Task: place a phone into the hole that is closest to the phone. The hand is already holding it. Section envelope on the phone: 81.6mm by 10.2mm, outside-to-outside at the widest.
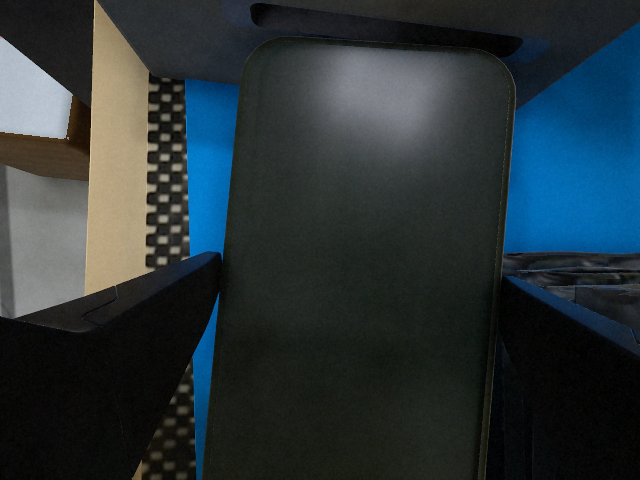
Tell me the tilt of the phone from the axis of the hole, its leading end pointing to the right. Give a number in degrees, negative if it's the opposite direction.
0
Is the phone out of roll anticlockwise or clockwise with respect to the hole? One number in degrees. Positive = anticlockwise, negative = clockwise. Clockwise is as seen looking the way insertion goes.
6
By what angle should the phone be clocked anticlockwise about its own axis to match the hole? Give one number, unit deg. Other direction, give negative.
-6
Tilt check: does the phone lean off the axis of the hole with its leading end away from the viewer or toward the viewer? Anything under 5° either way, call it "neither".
neither
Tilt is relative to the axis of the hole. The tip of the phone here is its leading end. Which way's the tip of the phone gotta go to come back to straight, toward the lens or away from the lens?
Away
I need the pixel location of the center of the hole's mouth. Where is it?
[386, 32]
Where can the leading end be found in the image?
[378, 46]
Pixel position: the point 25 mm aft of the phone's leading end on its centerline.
[371, 128]
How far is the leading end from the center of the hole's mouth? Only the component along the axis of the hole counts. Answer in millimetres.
4.7 mm
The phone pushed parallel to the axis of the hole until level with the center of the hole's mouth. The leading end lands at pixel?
[380, 32]
